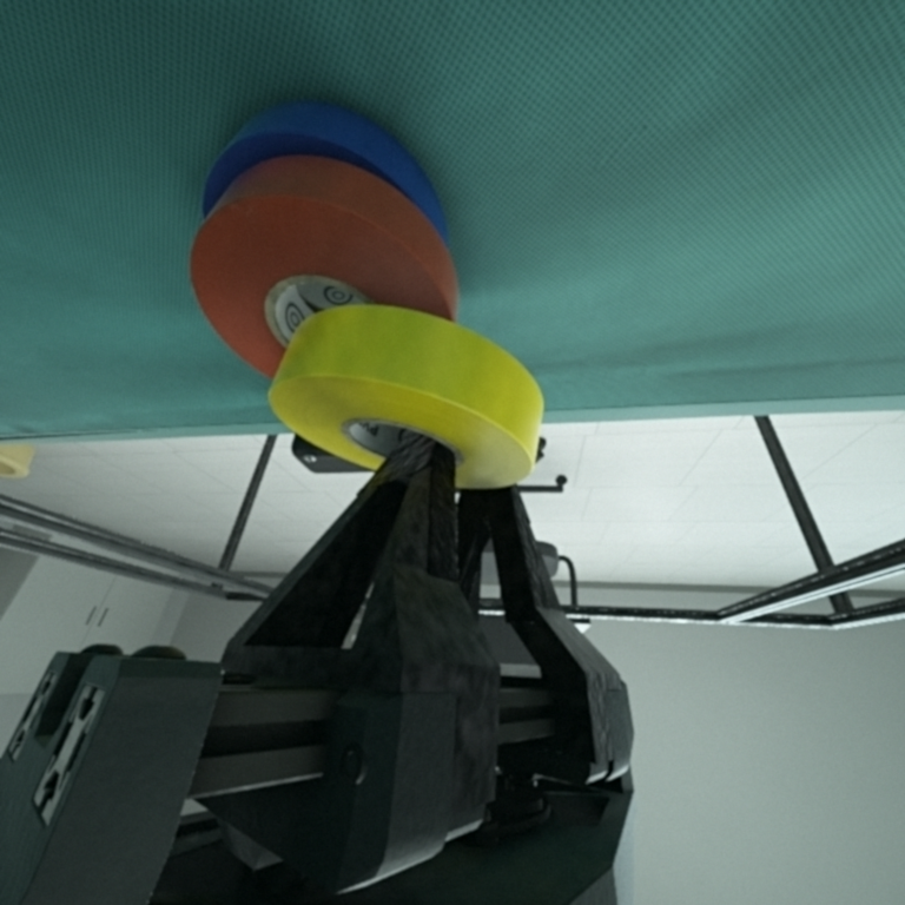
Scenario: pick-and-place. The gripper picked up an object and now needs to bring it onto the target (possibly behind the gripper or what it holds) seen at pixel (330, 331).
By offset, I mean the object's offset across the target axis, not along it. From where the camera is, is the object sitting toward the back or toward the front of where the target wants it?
back
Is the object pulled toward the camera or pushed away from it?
pushed
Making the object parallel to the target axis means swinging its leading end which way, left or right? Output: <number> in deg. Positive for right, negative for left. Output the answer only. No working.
-4.9
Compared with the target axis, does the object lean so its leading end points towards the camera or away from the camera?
Towards
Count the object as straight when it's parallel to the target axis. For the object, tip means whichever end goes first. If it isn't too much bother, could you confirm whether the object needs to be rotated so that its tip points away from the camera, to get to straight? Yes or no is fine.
Yes
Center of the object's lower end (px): (418,392)
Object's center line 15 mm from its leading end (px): (406,435)
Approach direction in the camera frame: [0.07, -0.86, 0.50]
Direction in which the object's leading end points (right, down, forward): [0.22, -0.92, 0.32]
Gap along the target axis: 11 mm
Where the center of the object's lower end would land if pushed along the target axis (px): (422,365)
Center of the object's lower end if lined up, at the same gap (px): (321,359)
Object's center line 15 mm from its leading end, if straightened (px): (413,432)
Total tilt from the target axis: 13.9°
